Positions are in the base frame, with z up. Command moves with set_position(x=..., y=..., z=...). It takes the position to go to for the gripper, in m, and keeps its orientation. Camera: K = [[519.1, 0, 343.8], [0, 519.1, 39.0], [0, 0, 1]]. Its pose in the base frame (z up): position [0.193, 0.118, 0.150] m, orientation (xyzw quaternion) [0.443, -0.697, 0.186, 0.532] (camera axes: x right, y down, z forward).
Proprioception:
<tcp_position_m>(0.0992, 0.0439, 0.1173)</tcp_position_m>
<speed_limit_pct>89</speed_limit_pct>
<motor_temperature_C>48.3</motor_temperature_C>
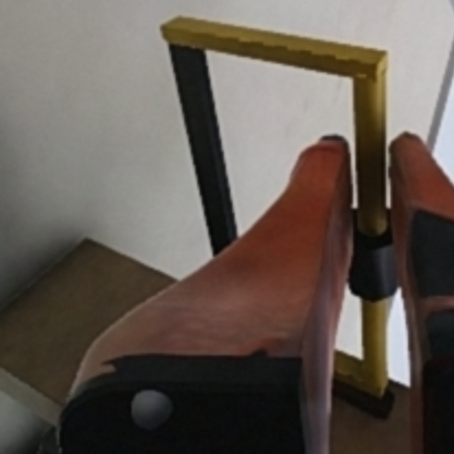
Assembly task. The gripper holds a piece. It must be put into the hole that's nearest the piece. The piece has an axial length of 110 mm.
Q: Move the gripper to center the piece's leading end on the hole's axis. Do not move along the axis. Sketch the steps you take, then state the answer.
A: Now at (0.0992, 0.0439, 0.1173)
Move by (0.0003, 0.0016, 0.0019)
x: 0.0992 + 0.0003 = 0.0995
y: 0.0439 + 0.0016 = 0.0455
z: 0.1173 + 0.0019 = 0.1192
So: set_position(x=0.0995, y=0.0455, z=0.1192)
